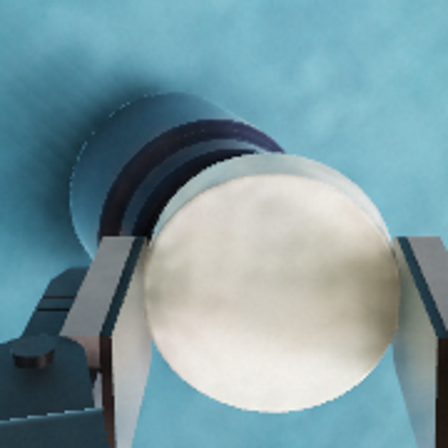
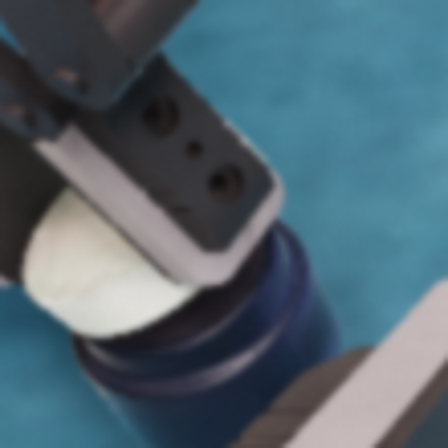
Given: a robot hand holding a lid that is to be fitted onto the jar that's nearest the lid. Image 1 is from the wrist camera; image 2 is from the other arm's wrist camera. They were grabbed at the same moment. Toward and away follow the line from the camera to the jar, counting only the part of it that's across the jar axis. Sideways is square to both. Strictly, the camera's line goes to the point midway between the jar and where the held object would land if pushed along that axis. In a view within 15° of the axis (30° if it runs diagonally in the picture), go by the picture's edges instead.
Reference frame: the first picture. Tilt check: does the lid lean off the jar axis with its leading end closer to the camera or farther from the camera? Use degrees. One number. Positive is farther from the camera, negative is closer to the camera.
16

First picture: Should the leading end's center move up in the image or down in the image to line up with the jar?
down

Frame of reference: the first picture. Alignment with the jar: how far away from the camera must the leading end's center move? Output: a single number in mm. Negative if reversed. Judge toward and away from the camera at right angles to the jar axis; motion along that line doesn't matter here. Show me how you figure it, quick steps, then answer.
The first picture: leading end at [270, 267], jar at [229, 249]
The second picture: leading end at [169, 239], jar at [171, 266]
Let g be the gap along the axis, d the offset away from the first picture's camera, and s the offset downward in the first picture
s ≈ -2.5 mm
In the first picture it looks 6.8 mm out along the axis: 0.53 g + 0.85 d + 0.01 s = 6.8
In the second picture it looks 4.3 mm out along the axis: 0.64 g - 0.75 d + 0.19 s = 4.3
Solving: g = 9.7 mm, d = 2.0 mm
So: -2.0

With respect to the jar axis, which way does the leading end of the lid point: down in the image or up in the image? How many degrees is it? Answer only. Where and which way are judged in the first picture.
up, 19 degrees

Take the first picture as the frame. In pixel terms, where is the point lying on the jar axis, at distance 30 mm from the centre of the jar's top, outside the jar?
[310, 328]

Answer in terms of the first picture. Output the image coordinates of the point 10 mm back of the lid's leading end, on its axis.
[270, 297]

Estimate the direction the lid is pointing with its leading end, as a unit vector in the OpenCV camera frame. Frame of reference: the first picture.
[0.05, -0.23, 0.97]

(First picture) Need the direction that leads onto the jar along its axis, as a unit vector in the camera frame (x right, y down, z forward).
[-0.37, -0.18, 0.91]

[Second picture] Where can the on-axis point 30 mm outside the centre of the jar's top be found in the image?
[109, 166]

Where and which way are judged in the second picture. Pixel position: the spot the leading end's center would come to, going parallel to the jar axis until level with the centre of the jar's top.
[188, 269]

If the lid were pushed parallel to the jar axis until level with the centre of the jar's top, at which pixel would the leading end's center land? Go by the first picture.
[246, 245]

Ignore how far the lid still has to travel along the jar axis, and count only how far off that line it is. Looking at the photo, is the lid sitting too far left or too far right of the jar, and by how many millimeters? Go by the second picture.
Too far right, 1.9 mm

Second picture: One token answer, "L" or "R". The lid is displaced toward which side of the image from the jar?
R
